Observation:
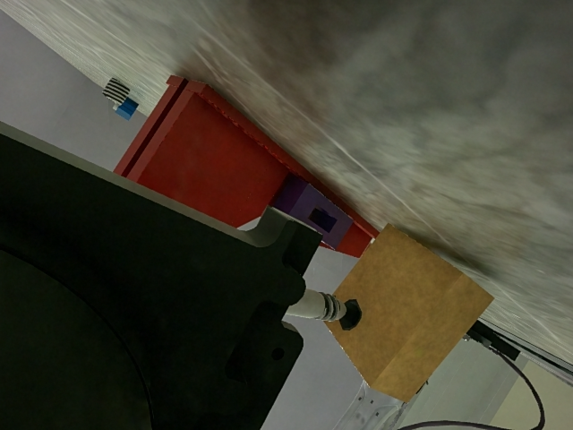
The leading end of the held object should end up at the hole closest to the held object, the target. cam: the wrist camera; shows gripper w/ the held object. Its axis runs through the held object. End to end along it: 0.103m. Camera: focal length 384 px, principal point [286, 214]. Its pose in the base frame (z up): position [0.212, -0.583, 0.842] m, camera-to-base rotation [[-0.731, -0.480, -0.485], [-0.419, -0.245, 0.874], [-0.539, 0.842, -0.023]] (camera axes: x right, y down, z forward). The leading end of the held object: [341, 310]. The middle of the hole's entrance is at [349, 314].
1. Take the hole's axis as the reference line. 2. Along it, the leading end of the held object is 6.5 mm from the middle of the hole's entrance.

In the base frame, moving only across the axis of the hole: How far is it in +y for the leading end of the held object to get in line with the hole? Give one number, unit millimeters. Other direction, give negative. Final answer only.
-0.2
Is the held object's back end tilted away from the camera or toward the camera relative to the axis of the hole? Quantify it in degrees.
toward, 9°
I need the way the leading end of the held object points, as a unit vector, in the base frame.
[-0.97, 0.17, -0.16]
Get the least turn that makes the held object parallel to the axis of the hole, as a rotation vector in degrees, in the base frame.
[0, 9, 10]
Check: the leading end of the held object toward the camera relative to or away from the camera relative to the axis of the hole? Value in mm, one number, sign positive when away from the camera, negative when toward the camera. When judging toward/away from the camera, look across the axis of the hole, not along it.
0.2
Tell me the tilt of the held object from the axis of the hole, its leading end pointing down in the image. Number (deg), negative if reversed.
-11
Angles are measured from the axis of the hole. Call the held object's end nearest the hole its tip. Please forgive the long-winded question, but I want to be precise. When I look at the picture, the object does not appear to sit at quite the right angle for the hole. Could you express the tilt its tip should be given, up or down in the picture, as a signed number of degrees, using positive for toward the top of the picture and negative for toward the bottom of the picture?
-11°
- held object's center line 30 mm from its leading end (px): [304, 302]
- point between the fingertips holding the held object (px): [156, 260]
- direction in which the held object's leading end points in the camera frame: [0.73, 0.29, 0.62]
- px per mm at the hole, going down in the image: 1.8
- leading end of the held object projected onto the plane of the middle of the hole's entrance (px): [349, 314]
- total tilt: 14°
